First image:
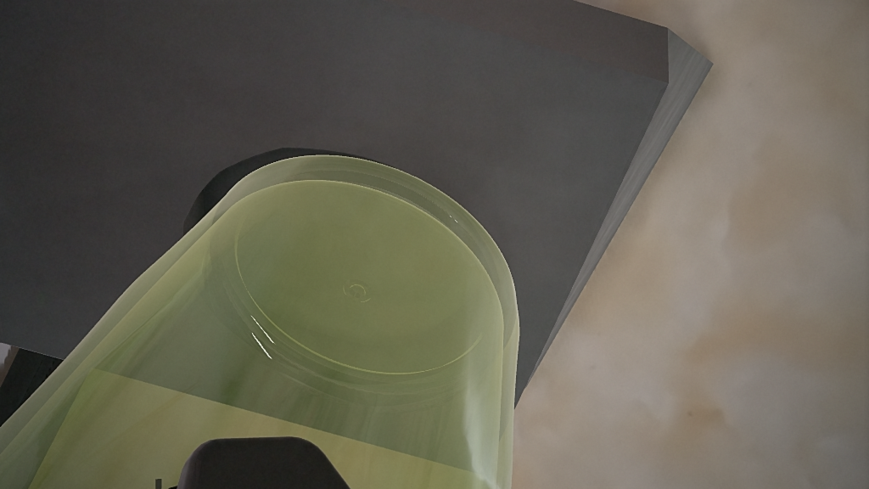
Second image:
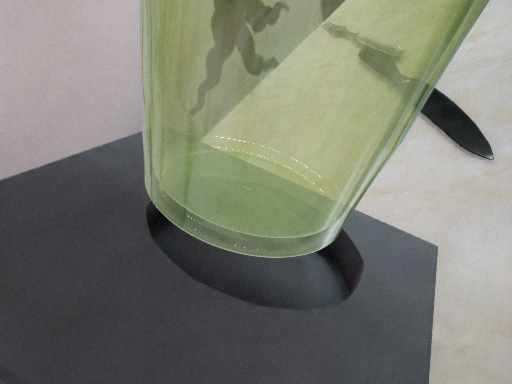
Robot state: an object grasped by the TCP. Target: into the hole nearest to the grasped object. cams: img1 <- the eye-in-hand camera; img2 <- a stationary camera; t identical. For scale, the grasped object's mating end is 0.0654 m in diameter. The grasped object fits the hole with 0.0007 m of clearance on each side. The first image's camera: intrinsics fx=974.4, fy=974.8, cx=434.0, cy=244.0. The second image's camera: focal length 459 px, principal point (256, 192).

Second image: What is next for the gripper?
Tilt the object's rear end 4° further from the camera, pivoting on its leading end. Move the object 7 mm to the right and 7 mm nearer to the camera. Then slide it straight in.
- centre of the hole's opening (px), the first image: (338, 278)
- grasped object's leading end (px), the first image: (362, 279)
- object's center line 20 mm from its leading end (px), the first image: (330, 353)
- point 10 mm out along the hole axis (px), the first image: (327, 313)
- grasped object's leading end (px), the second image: (245, 194)
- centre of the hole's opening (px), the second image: (258, 230)
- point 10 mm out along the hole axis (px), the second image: (267, 203)
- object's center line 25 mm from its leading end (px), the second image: (266, 122)
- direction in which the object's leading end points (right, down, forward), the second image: [-0.25, 0.83, 0.50]
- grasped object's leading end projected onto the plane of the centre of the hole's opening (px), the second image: (239, 212)
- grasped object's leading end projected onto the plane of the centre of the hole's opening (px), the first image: (370, 256)
